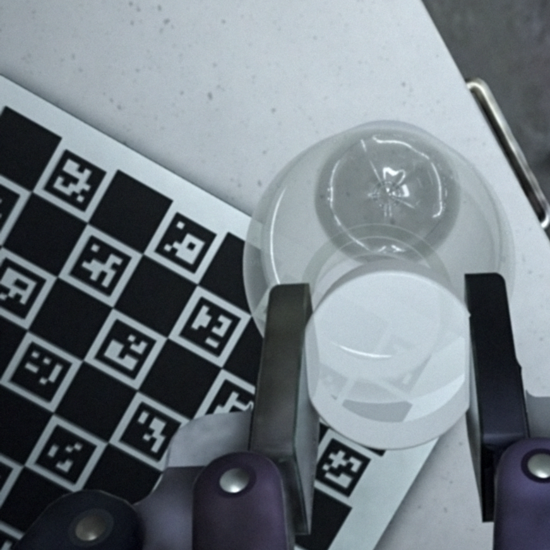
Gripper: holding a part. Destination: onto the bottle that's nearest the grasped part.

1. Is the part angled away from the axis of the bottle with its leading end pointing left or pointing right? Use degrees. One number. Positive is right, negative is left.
0
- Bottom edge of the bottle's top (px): [376, 378]
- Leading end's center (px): [392, 341]

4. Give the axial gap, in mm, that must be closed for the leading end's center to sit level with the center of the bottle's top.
Unclear from nearly end-on: roughly 20 to 41 mm. A look from the side would help.
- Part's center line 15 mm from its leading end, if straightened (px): [391, 362]

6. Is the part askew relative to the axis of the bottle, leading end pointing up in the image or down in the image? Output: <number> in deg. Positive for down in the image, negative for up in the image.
3
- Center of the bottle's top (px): [376, 302]
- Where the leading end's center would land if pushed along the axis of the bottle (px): [392, 305]

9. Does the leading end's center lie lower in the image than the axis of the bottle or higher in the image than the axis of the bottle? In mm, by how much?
Lower, 0.6 mm

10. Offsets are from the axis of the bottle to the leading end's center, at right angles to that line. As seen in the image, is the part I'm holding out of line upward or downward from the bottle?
downward
